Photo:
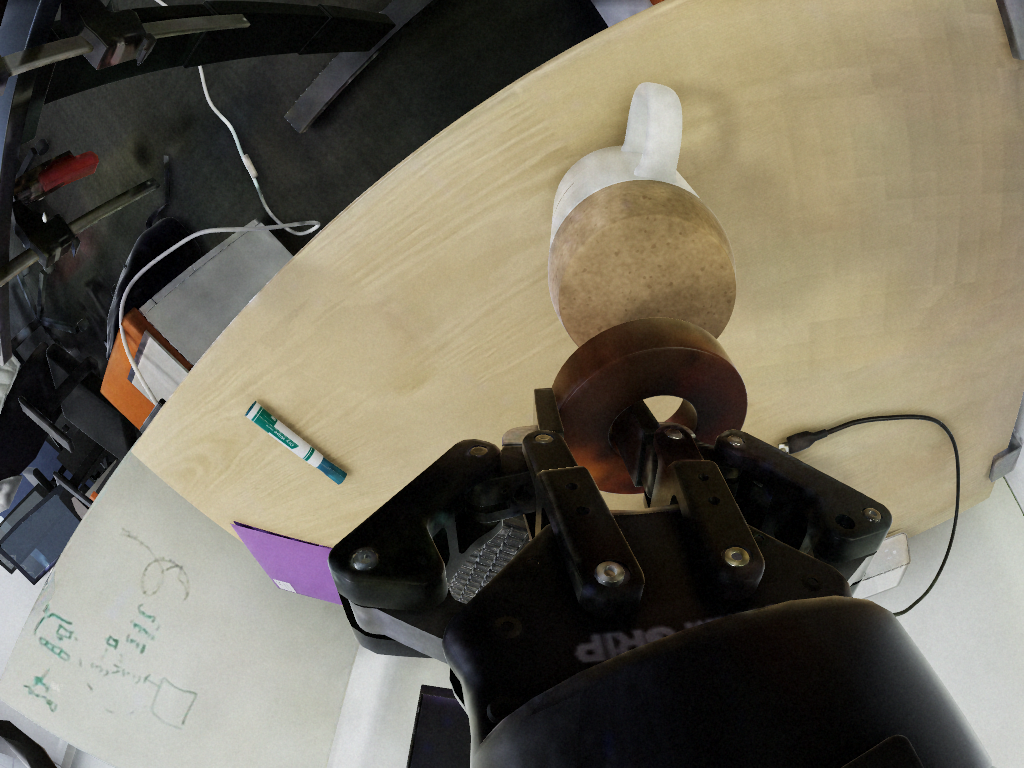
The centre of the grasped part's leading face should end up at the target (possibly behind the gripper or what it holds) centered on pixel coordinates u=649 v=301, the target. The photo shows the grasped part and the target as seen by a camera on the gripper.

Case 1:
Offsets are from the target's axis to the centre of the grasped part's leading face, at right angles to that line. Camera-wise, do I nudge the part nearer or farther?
nearer
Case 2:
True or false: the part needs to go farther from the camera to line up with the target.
False
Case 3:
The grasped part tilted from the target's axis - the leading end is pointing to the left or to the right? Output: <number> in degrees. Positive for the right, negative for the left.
-8
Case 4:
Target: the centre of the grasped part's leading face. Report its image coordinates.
x=642, y=398
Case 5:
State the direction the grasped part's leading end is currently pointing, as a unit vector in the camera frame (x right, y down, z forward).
[-0.01, -0.63, 0.78]
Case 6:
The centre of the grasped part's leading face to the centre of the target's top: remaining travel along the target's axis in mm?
28 mm
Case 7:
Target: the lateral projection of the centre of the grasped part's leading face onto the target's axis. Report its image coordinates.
x=659, y=339
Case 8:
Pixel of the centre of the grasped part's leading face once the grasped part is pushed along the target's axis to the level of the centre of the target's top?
x=636, y=356
